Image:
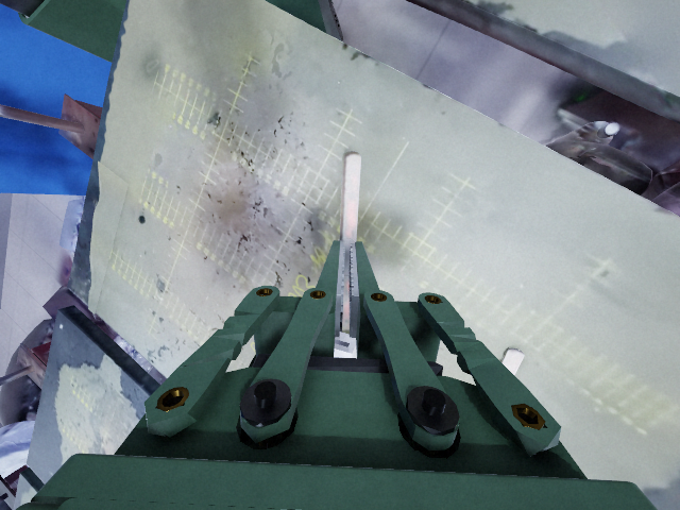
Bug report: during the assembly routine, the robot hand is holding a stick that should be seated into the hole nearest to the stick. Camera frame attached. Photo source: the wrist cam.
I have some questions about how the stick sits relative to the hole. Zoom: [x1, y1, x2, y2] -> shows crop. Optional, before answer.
[290, 270, 400, 380]
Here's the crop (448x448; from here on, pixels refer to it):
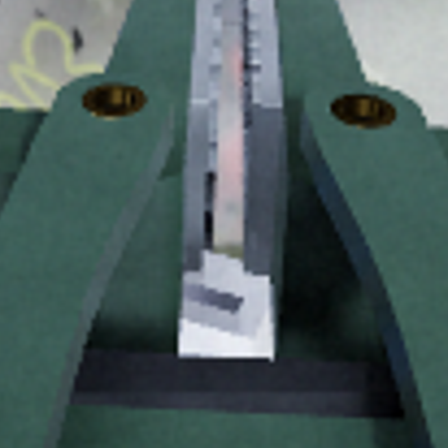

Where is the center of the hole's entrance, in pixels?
[208, 296]

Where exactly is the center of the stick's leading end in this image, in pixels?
[219, 244]

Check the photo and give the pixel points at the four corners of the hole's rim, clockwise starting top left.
[179, 280], [245, 297], [237, 313], [171, 295]

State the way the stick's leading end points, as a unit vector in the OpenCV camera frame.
[-0.03, 0.92, 0.38]

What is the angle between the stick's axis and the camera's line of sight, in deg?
52

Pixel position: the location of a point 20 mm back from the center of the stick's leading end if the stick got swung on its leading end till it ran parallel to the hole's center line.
[222, 153]

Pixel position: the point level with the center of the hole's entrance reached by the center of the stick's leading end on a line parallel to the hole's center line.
[216, 313]

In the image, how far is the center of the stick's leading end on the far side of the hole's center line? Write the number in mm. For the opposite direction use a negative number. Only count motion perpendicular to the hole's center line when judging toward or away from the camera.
-4.4

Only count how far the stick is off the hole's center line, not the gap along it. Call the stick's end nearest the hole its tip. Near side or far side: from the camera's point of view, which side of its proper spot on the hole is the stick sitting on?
Near side

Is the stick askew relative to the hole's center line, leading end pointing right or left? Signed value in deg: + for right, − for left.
-1

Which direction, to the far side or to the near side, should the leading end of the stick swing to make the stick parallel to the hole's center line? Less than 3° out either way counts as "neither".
neither

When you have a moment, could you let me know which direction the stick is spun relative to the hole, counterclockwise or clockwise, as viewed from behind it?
Counterclockwise

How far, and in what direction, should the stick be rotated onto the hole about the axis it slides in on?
17 degrees clockwise
